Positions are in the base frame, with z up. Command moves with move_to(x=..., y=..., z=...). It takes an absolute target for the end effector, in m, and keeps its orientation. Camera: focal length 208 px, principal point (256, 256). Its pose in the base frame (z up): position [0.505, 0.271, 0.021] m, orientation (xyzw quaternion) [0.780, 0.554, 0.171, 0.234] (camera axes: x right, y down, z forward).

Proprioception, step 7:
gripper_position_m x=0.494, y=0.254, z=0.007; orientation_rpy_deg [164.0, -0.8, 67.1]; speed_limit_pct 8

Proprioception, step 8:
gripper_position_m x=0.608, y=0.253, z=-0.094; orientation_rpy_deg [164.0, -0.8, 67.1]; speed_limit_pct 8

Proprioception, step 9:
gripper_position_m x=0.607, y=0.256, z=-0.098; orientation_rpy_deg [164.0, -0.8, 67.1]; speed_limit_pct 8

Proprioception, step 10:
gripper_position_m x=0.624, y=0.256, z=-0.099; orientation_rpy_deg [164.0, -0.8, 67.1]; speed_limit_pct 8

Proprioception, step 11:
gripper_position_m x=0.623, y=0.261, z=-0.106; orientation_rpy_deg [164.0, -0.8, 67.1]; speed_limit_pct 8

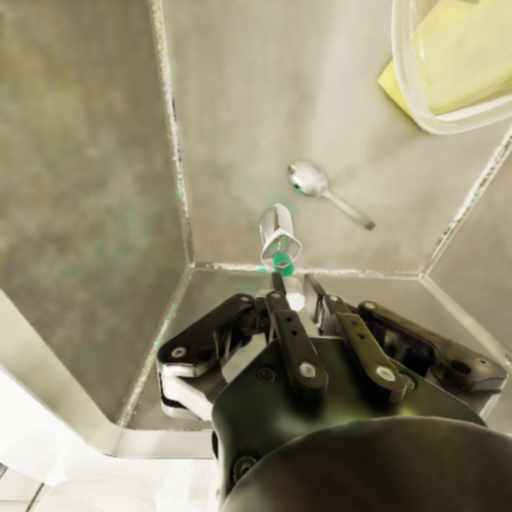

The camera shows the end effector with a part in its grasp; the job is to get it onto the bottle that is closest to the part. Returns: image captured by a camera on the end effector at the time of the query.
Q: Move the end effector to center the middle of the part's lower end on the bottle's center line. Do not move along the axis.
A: move_to(x=0.626, y=0.261, z=-0.106)
